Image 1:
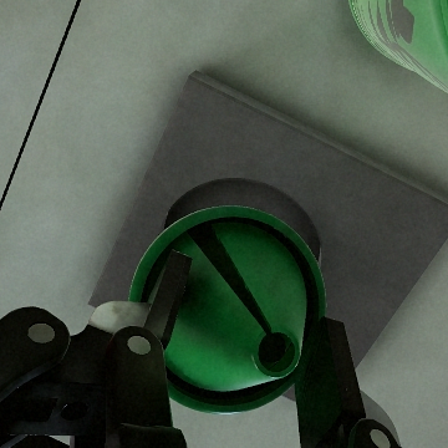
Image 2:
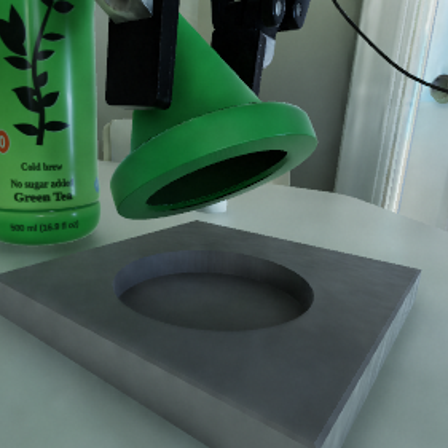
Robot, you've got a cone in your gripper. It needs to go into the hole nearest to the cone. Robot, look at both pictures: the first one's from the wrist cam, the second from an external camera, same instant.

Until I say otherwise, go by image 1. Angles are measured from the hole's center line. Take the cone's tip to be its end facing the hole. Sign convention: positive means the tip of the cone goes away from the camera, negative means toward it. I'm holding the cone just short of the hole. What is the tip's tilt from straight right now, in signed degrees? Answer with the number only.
29
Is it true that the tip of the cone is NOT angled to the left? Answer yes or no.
no
